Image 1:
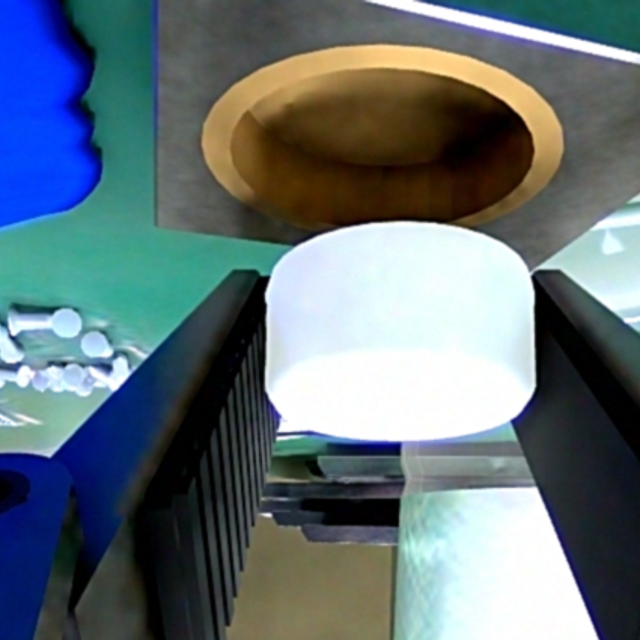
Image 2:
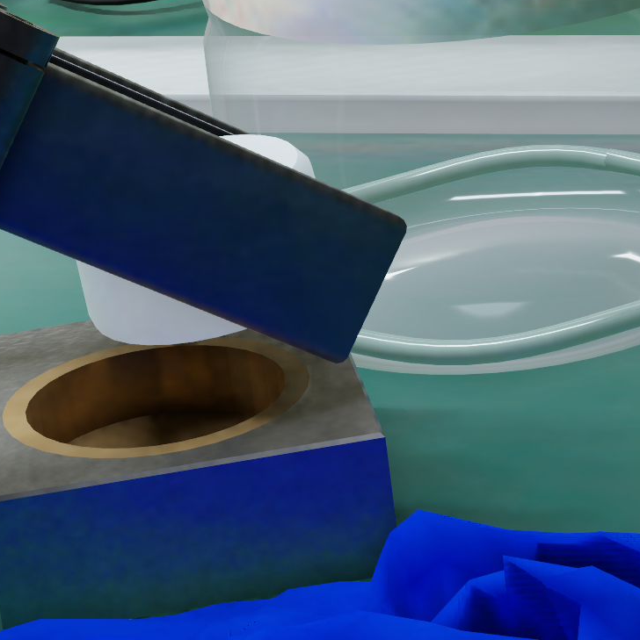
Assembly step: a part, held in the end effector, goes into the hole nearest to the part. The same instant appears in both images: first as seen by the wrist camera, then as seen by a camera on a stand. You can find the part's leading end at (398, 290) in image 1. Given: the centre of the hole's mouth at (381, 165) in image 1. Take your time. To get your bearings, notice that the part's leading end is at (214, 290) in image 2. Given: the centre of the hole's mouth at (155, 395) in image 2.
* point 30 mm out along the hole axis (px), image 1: (375, 403)
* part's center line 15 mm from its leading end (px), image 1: (398, 394)
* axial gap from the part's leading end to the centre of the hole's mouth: 12 mm
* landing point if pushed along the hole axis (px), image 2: (225, 367)
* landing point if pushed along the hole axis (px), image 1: (399, 209)
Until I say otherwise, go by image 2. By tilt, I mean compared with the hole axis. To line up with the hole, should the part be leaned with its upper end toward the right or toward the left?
Its upper end should be leaned toward the right.
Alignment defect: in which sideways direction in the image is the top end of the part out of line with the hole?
Left
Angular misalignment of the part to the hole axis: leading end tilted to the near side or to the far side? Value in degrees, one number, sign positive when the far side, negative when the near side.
1
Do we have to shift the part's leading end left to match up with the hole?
yes
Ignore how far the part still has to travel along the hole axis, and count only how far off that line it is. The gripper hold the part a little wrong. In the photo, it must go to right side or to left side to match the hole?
Left side
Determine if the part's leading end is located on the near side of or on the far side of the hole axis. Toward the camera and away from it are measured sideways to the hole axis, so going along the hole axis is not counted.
far side
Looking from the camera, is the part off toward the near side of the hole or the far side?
Far side
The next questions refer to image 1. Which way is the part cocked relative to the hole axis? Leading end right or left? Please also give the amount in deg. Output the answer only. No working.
left, 1°
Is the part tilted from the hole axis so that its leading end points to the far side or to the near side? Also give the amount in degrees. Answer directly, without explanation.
far side, 6°
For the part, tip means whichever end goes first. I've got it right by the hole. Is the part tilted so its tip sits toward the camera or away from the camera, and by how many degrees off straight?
Tip away from the camera, 6°
